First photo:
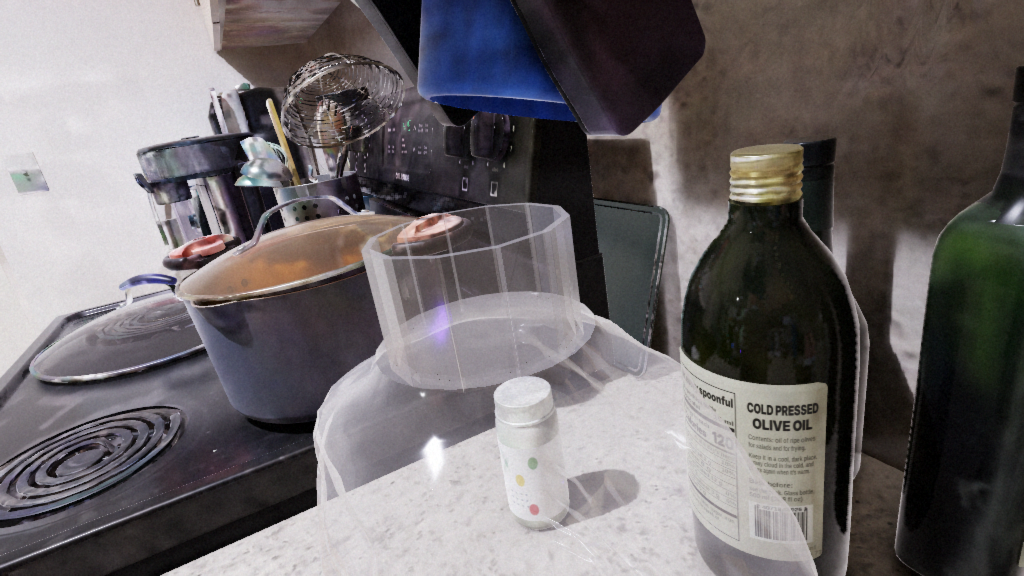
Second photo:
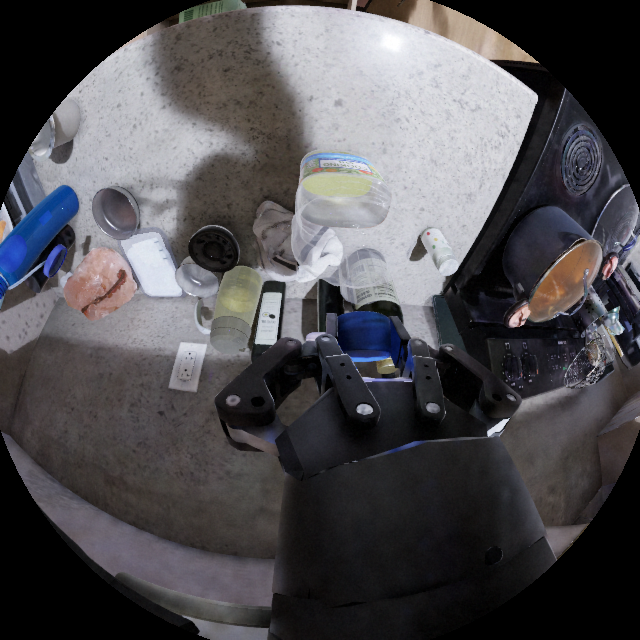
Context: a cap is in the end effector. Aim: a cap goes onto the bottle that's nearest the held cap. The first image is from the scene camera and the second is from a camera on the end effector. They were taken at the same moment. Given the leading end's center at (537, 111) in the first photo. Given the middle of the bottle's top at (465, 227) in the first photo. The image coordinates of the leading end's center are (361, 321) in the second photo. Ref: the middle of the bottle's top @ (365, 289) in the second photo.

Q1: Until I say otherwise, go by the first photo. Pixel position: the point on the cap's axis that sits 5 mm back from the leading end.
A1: (540, 81)

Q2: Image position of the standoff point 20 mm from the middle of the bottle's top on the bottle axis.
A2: (444, 108)

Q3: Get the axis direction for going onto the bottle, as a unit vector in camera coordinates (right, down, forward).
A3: [0.15, 0.93, 0.33]

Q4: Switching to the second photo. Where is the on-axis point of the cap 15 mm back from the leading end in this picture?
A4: (361, 341)

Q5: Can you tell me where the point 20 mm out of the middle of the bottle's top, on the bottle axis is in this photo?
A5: (369, 310)

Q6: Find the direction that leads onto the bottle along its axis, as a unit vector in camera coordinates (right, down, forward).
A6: [-0.02, -0.81, 0.58]

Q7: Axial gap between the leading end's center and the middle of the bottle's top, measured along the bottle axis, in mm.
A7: 17.1 mm

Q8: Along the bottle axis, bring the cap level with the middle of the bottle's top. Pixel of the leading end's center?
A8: (358, 303)

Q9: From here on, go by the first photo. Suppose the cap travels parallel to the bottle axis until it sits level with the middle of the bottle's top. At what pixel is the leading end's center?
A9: (549, 206)

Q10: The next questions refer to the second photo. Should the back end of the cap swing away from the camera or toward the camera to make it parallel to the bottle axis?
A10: Toward

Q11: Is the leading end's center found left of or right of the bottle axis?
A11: Left

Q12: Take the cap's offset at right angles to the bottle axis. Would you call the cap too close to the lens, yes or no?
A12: No

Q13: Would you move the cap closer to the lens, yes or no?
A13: Yes

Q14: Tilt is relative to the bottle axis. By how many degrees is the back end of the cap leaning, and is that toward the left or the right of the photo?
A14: 7°, toward the left.

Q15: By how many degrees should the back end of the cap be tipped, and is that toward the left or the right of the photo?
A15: 7°, toward the right.
